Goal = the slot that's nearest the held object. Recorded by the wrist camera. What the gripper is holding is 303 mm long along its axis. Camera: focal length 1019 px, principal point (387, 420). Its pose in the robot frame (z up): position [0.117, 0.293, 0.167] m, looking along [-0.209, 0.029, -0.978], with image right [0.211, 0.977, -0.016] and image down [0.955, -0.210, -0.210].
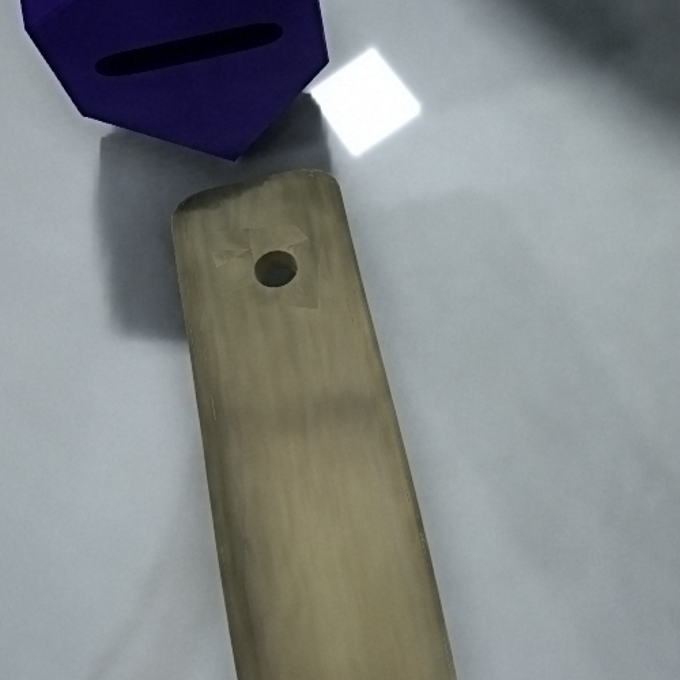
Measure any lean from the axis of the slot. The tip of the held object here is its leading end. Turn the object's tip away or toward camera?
toward

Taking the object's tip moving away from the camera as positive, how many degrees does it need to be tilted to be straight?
-15°

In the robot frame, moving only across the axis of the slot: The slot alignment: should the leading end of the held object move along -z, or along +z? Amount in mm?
+z, 14.2 mm

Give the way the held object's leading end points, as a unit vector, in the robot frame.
[-0.96, -0.01, -0.26]

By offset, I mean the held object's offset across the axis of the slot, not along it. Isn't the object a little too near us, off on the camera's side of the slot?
No

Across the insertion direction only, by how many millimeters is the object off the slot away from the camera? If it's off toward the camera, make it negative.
+13.9 mm

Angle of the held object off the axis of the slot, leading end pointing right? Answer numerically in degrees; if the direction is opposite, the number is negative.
1

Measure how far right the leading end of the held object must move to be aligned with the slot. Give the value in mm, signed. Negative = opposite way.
-5.2

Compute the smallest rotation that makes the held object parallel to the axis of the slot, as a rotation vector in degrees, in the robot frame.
[0, 15, -1]

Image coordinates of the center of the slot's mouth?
(189, 50)

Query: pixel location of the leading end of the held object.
(252, 189)

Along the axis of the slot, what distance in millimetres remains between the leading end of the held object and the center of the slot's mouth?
16.4 mm

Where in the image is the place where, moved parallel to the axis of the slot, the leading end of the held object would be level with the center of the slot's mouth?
(233, 95)

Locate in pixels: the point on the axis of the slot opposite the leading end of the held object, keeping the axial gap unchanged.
(209, 152)
